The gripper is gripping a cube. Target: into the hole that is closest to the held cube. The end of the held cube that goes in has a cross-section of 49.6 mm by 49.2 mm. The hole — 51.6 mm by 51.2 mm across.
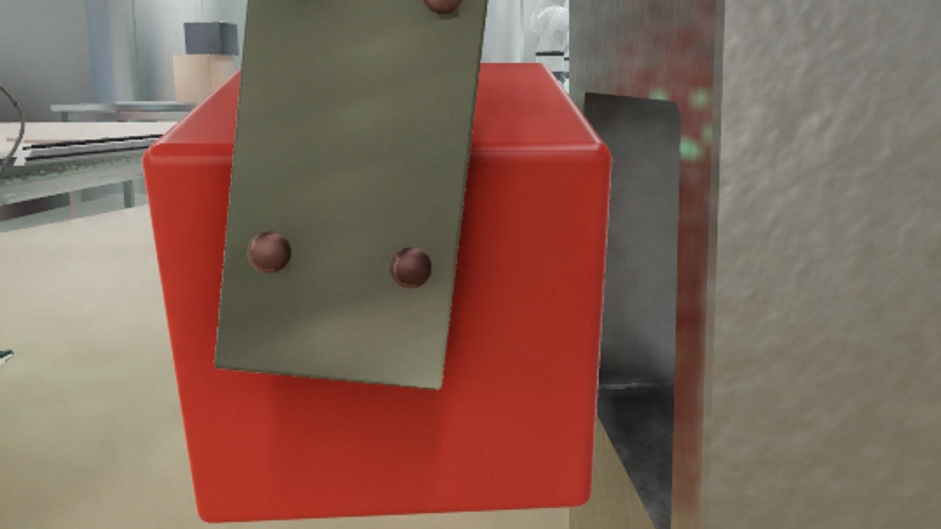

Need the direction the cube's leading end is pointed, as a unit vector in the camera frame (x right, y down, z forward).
[1.00, -0.02, 0.08]
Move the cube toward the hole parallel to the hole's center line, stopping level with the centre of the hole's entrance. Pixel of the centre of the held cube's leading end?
(609, 258)
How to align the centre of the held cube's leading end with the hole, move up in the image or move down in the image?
down
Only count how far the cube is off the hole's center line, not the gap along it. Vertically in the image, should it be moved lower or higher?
Lower
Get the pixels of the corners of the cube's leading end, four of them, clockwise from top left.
(549, 61), (617, 145), (593, 512), (541, 325)
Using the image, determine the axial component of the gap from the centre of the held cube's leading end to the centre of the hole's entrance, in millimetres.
6.0
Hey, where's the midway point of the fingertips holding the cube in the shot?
(367, 307)
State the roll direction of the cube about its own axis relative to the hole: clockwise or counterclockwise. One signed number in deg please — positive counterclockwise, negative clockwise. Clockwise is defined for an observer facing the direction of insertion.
-11.5
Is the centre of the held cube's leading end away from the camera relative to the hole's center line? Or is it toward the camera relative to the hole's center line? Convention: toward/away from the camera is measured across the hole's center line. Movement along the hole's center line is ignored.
away
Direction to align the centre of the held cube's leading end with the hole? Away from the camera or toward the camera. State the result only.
toward
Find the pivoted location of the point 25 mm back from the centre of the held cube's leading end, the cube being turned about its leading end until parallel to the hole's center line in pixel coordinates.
(397, 265)
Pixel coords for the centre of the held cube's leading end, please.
(568, 259)
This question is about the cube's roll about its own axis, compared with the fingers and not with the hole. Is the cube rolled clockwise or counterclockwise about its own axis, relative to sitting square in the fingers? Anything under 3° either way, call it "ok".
clockwise
